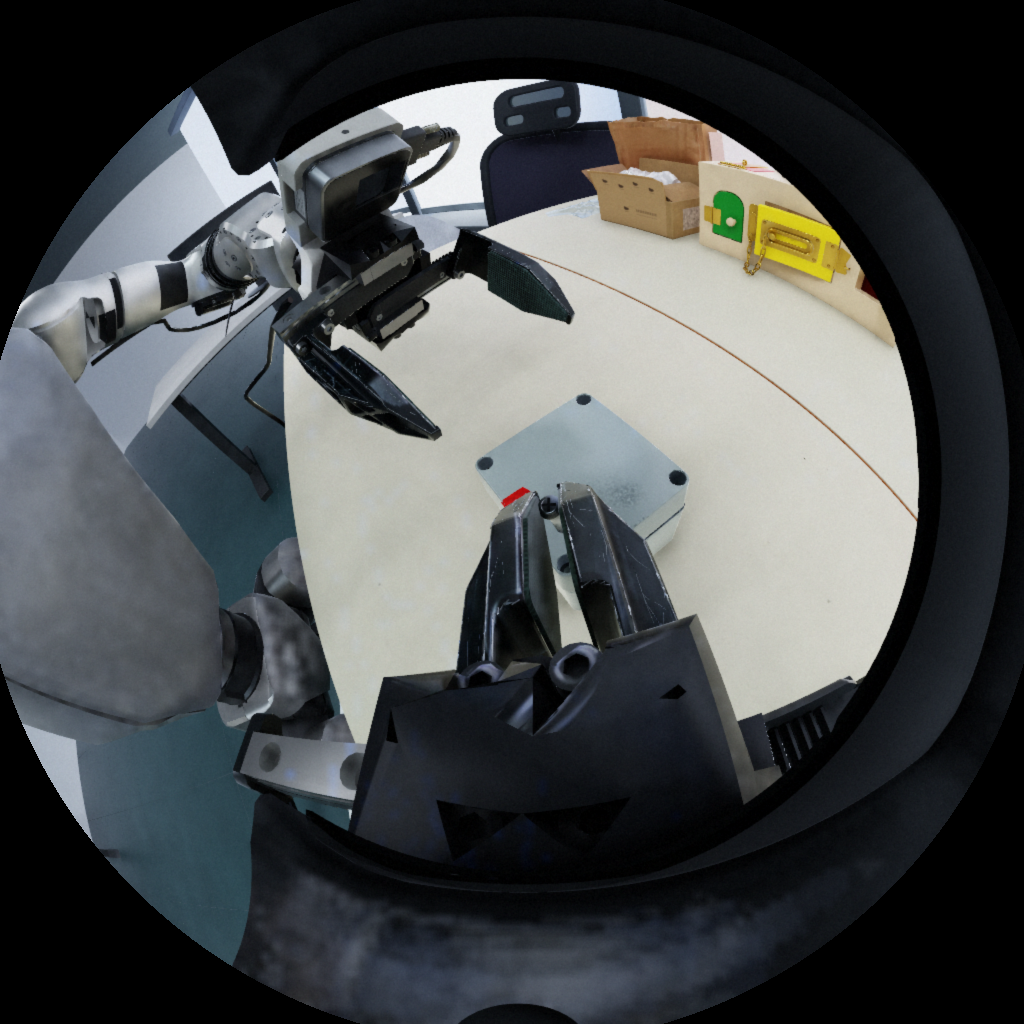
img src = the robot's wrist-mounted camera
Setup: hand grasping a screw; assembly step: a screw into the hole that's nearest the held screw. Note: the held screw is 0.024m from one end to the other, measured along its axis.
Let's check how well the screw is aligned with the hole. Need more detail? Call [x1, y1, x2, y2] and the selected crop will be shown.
[480, 400, 650, 570]
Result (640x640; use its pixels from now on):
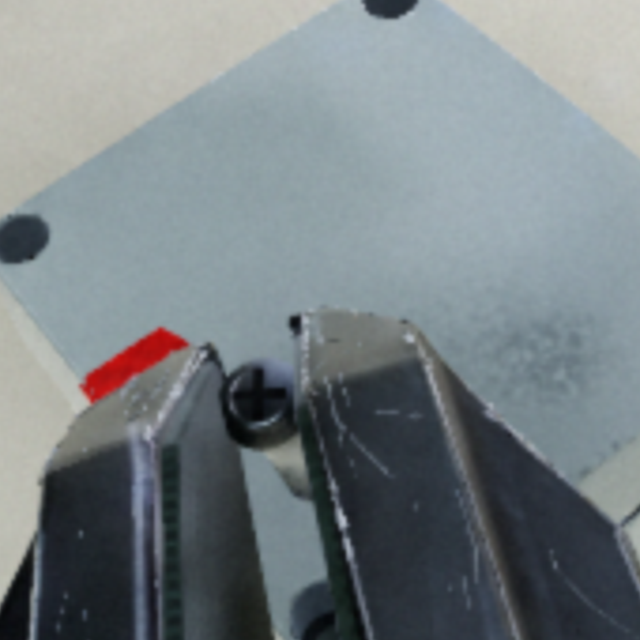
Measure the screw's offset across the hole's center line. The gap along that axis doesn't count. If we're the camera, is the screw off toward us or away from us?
away from us
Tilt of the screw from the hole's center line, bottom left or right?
Right
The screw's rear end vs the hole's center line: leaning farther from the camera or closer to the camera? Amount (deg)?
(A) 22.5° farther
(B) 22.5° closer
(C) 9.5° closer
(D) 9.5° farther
C
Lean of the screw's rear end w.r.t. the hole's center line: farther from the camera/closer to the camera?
Closer
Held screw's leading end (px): [312, 482]
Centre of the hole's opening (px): [327, 614]
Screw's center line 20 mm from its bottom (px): [269, 411]
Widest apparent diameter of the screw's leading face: 47 px
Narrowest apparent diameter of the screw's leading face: 44 px
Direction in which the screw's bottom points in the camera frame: [0.30, 0.32, 0.90]
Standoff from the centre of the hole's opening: 25.7 mm
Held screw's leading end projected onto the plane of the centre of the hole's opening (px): [340, 590]
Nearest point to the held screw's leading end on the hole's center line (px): [296, 510]
